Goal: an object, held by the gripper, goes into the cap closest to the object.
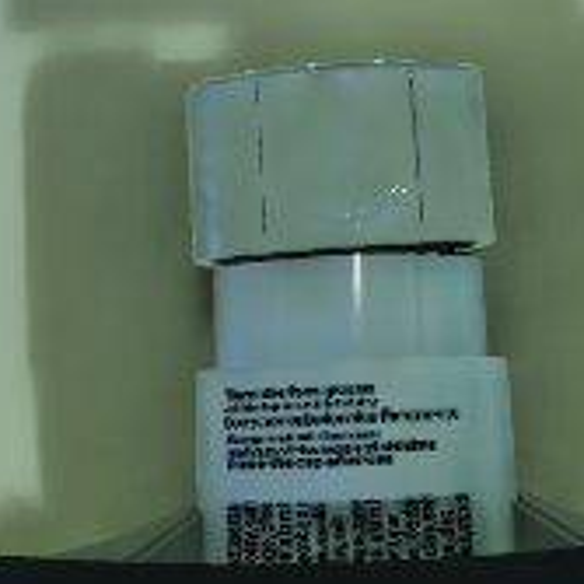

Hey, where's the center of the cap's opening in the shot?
[345, 254]
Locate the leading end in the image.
[348, 273]
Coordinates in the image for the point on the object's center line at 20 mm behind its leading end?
[353, 404]
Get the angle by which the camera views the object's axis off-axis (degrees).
78.0
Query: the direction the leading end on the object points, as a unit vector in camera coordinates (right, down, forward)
[-0.03, -0.90, 0.43]
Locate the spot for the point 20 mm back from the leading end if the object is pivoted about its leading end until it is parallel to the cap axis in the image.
[357, 404]
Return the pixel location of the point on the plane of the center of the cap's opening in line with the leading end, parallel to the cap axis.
[347, 254]
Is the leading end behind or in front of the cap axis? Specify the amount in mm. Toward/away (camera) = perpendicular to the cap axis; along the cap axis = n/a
Unclear from this view: probably between 11.0 mm in front and 17.0 mm behind. I'd look again from closer, or from another side.
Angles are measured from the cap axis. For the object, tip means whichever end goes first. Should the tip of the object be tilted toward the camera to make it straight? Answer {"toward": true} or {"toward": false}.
{"toward": true}
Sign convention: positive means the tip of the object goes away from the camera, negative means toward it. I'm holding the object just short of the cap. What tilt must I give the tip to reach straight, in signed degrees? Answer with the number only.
-8.5
